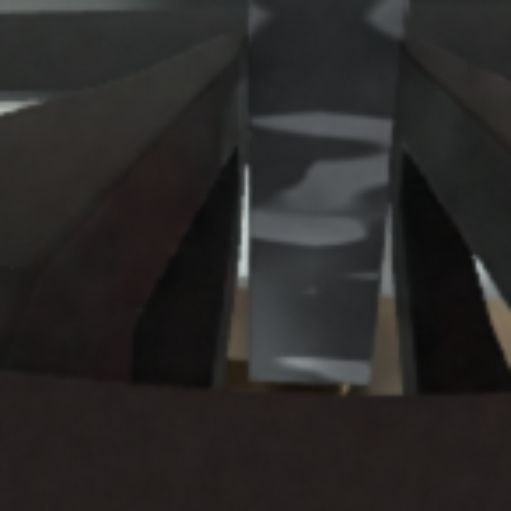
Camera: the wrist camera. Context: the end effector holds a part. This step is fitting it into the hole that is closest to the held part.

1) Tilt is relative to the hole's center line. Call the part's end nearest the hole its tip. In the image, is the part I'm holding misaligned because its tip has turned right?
Yes

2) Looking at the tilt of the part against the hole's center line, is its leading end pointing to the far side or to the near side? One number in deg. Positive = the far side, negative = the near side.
0.6

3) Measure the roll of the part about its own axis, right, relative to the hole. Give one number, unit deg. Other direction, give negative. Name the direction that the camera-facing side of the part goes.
-3.0

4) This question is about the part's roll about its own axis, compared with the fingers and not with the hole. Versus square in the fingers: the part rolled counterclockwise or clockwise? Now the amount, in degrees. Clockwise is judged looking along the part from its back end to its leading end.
0.5 deg clockwise

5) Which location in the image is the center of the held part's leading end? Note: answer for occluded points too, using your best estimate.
(309, 376)

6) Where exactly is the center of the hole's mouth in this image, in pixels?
(280, 376)

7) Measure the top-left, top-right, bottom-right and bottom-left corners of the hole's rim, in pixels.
(213, 357), (346, 365), (348, 394), (211, 386)

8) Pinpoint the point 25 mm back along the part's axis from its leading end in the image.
(315, 257)

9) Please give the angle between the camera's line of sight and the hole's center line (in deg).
39.6

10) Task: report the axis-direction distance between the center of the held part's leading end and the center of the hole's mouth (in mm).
1

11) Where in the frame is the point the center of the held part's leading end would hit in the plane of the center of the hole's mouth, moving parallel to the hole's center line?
(308, 379)

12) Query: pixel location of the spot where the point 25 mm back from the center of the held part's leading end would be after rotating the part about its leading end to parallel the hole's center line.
(330, 258)
